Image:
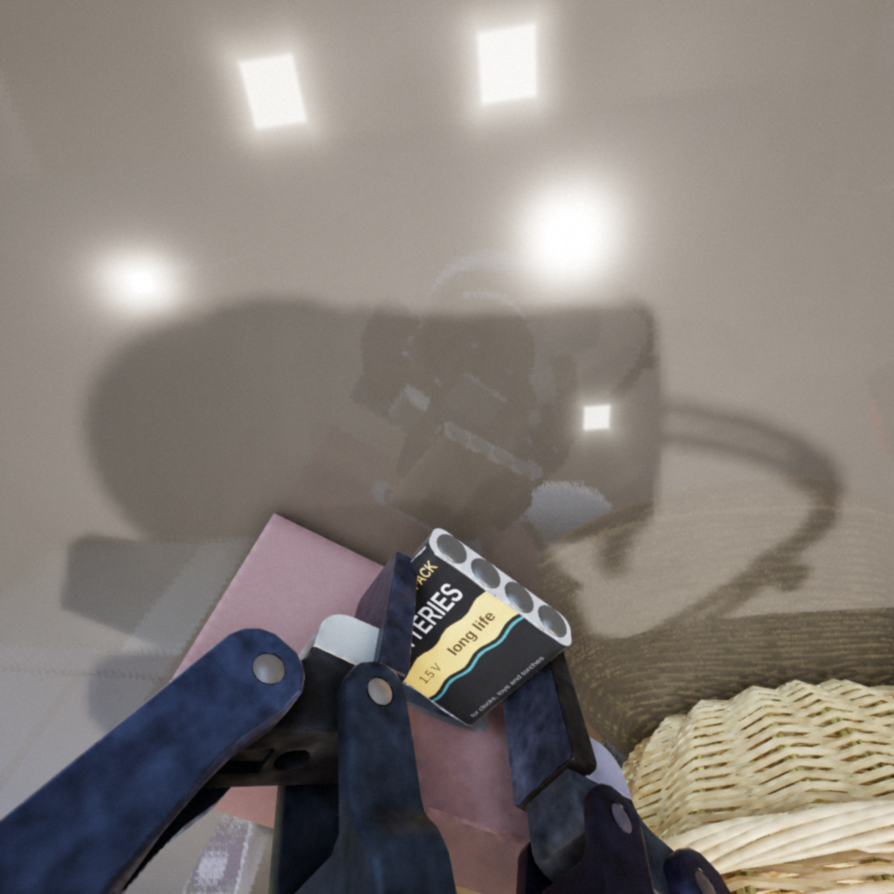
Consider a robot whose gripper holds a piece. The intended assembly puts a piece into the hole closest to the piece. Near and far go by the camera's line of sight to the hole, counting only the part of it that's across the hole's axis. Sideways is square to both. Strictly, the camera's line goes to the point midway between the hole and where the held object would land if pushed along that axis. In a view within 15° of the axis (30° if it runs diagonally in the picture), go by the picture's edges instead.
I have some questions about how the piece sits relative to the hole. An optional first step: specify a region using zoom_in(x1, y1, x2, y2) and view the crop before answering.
zoom_in(300, 560, 560, 820)
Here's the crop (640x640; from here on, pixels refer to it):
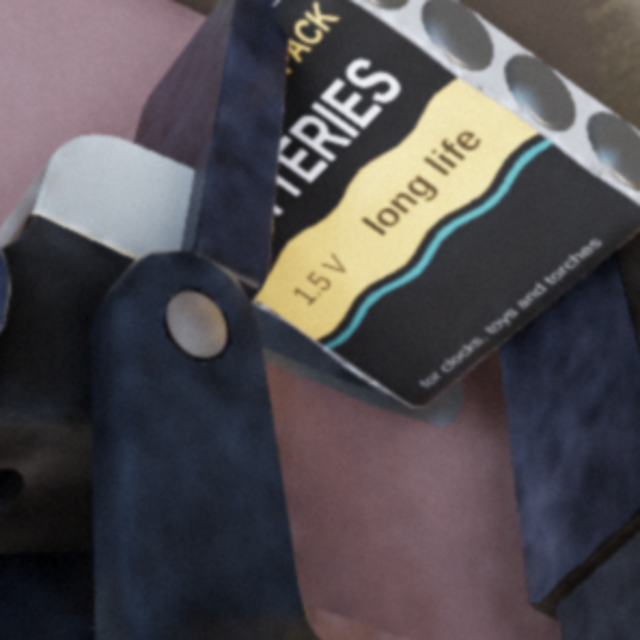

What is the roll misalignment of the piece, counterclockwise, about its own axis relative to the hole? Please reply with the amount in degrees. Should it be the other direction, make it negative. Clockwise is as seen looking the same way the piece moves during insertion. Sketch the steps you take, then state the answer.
Across its leading end, its midline runs from [125, 172] to [431, 384]
Matched to the hole, that would run from [113, 203] to [433, 349]
So it's rolled about 12° clockwise
Answer: -12

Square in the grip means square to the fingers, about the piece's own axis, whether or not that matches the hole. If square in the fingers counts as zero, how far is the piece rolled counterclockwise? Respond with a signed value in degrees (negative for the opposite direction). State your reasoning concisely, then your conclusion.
Across its leading end, its midline runs from [125, 172] to [431, 384]
Square in the fingers, that would run from [115, 197] to [433, 355]
So it's rolled about 9° clockwise
Answer: -9

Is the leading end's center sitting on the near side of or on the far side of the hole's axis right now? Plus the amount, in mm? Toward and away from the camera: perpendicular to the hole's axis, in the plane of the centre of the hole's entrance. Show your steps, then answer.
Leading end at [280, 279], hole at [264, 296]
Gap along the axis ≈ 1.9 mm
Pushed straight in, it lands at [272, 287]
Its miss has a component of 11.4 px to the far side
Scale that way ≈ 6.8 px/mm
Offset = 11.4 / 6.8 = 1.7 mm
Answer: 1.7 mm to the far side

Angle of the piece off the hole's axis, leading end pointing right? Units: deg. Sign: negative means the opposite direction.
-1

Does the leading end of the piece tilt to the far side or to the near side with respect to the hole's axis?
Near side

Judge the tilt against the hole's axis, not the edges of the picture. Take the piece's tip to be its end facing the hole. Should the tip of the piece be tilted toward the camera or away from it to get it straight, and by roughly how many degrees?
Away from the camera, 2°

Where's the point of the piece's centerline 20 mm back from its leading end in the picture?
[376, 184]

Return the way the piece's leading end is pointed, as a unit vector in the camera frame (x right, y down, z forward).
[-0.56, 0.73, 0.39]

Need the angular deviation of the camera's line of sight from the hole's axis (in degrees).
41

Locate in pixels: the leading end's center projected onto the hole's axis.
[272, 288]

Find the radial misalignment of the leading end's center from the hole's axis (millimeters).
1.7
